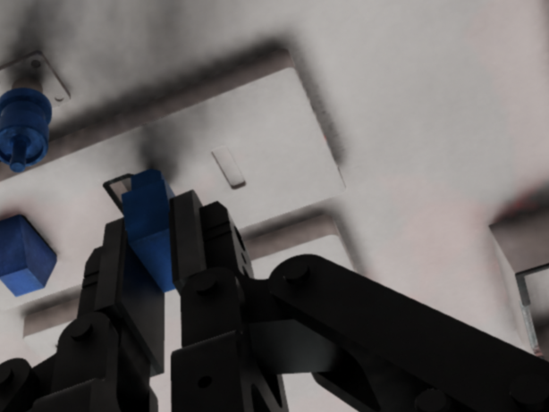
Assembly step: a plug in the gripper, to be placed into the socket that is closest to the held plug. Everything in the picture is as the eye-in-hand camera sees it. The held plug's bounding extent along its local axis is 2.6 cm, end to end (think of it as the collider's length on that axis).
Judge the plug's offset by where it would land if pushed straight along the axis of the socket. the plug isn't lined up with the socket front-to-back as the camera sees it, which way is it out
forward, toward the camera

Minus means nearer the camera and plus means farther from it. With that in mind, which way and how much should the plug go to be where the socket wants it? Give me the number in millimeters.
+8 mm

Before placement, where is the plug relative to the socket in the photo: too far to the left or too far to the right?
It's too far to the right.

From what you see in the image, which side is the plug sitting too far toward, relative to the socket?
The right

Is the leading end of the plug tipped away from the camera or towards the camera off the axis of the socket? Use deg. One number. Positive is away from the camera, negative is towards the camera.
2

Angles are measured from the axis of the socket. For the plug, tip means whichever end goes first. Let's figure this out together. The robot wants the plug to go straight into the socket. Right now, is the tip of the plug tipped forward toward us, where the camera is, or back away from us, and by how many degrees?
Back away from us, 2 degrees.
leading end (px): [156, 191]
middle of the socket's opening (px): [137, 200]
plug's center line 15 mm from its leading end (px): [162, 230]
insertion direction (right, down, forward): [-0.03, -0.62, 0.78]
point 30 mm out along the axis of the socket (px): [143, 282]
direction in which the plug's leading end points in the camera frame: [-0.06, -0.59, 0.81]
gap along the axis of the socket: 5 mm
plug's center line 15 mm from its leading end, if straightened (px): [160, 231]
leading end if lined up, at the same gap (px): [138, 212]
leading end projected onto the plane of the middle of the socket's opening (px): [155, 178]
